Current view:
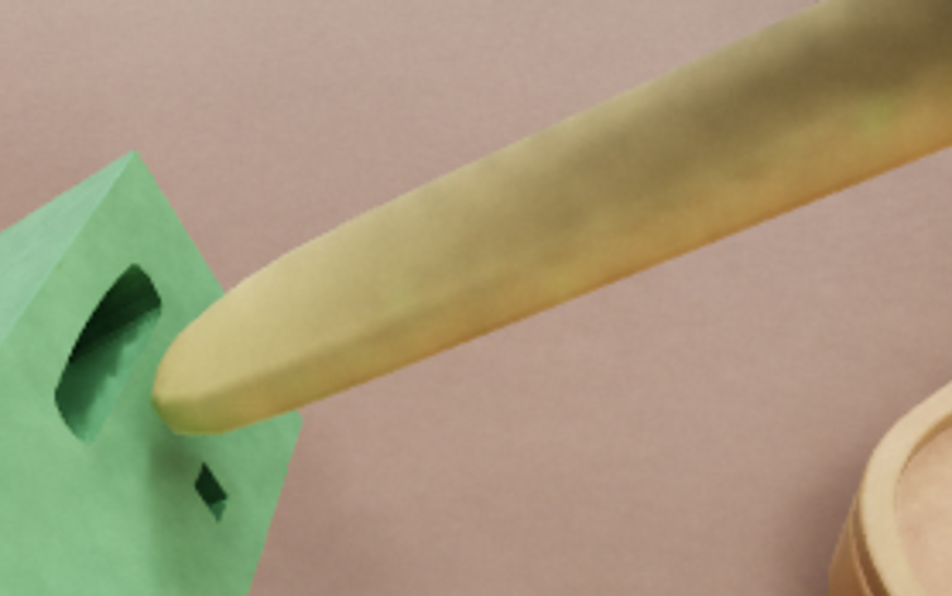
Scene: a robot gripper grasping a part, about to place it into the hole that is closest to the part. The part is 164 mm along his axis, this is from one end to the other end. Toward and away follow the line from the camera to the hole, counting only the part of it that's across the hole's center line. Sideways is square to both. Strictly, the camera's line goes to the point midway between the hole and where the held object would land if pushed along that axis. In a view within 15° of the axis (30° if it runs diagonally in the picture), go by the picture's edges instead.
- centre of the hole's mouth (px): [110, 344]
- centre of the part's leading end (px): [172, 369]
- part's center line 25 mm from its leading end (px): [437, 253]
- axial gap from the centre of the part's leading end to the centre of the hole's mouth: 2.5 mm
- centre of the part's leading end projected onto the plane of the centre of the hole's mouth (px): [148, 382]
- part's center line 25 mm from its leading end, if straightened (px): [451, 228]
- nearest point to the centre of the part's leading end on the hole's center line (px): [135, 331]

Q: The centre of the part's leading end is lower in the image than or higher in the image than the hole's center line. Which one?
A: lower

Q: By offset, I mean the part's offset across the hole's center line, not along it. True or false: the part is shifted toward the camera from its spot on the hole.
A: False

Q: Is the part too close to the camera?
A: No.

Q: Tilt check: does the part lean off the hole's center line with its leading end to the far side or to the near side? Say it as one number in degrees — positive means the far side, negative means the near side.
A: 11
